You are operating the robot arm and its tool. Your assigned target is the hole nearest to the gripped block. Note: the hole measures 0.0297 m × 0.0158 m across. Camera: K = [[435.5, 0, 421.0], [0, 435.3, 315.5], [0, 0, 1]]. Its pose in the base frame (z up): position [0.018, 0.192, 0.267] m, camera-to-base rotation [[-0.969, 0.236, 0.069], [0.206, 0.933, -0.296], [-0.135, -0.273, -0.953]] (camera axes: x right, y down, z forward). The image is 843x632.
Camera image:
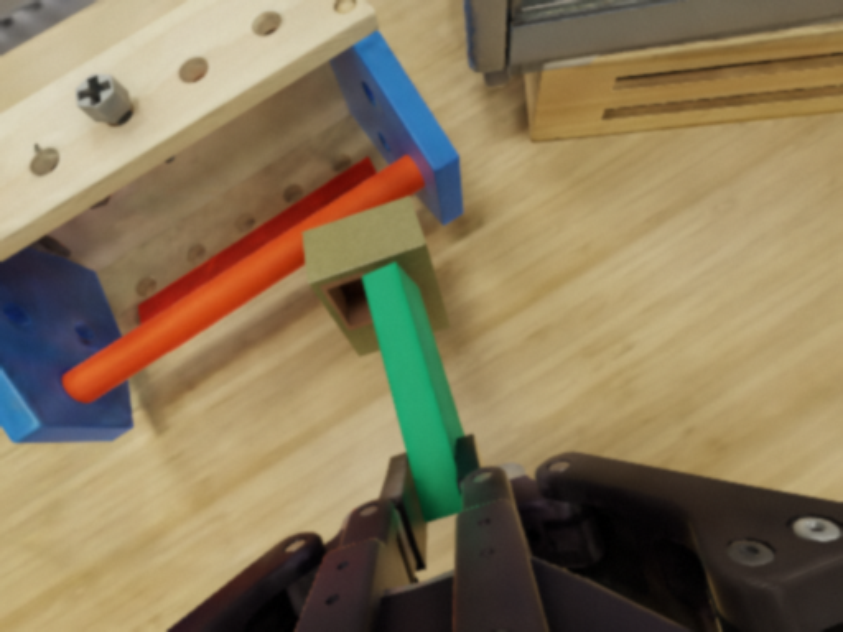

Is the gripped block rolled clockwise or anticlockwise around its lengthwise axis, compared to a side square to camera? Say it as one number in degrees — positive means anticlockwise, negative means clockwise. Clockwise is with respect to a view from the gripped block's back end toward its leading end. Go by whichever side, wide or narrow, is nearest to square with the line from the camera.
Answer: 15

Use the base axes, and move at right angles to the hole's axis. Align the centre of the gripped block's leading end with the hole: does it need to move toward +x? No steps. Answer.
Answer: yes

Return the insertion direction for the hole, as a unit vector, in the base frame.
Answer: [0.08, -0.95, -0.31]

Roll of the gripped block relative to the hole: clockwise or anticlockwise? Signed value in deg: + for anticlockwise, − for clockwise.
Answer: 10

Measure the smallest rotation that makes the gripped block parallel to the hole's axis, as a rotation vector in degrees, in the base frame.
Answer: [14, 1, 1]

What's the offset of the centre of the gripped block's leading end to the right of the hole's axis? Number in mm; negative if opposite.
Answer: 17

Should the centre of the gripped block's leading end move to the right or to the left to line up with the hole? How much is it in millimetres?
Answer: left, 17 mm

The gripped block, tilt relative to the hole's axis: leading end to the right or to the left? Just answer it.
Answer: left

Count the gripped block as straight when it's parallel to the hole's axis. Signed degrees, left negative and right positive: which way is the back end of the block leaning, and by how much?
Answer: +2°

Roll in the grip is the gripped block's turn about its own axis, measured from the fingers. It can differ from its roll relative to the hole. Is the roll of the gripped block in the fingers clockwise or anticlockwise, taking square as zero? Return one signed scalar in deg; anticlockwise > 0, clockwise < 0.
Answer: 9

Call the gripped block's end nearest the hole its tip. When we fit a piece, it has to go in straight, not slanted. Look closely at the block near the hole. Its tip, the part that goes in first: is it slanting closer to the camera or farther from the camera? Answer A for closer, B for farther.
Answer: A

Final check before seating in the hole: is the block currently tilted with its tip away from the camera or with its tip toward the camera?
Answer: It is tilted with its tip 14° toward the camera.

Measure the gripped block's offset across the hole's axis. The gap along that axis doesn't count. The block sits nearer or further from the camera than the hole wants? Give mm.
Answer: Nearer, 19 mm.

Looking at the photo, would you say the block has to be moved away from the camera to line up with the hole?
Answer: Yes
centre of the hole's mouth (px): (355, 303)
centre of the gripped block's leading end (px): (391, 281)
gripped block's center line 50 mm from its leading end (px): (424, 398)
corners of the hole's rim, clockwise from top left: (326, 289), (361, 277), (381, 315), (350, 326)
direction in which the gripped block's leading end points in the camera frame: [-0.27, -0.89, 0.37]
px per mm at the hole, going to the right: 2.2
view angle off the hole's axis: 51°
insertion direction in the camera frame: [-0.24, -0.78, 0.58]
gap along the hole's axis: 8 mm
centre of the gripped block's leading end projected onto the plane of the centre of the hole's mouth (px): (387, 267)
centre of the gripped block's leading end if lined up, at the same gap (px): (358, 317)
